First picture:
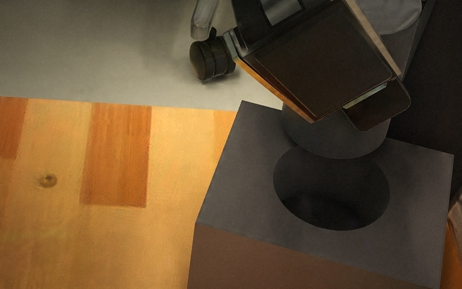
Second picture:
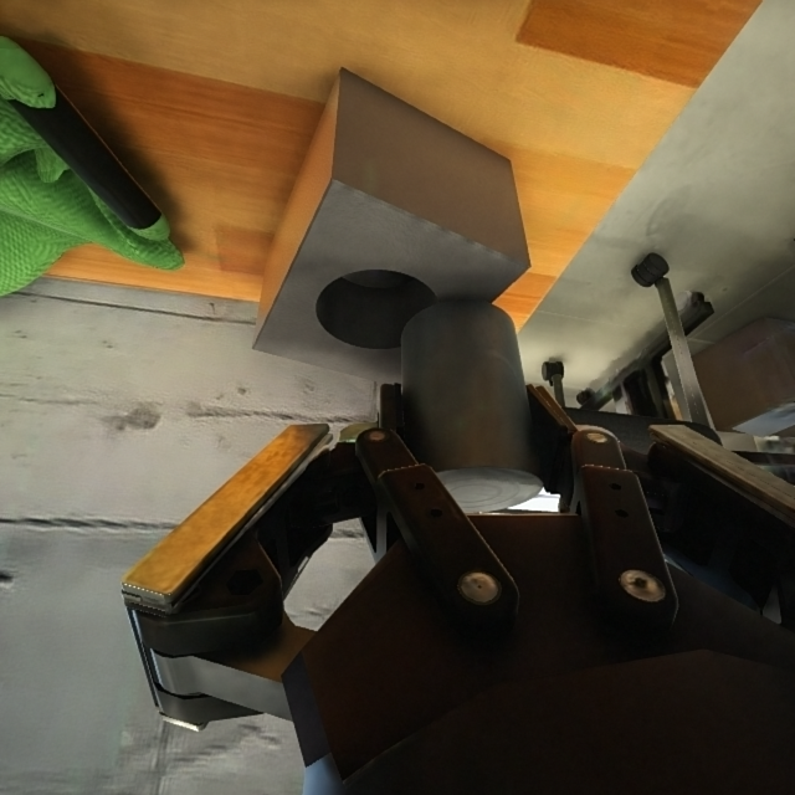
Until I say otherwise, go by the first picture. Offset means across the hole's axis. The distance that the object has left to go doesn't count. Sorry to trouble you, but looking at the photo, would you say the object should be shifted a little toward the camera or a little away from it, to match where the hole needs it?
toward
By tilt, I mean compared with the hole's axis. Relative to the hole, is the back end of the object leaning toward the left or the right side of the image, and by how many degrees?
Toward the left side, 2.0 degrees
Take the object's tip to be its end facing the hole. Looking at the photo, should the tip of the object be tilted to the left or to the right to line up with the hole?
To the left.
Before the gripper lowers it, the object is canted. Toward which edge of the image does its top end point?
Left
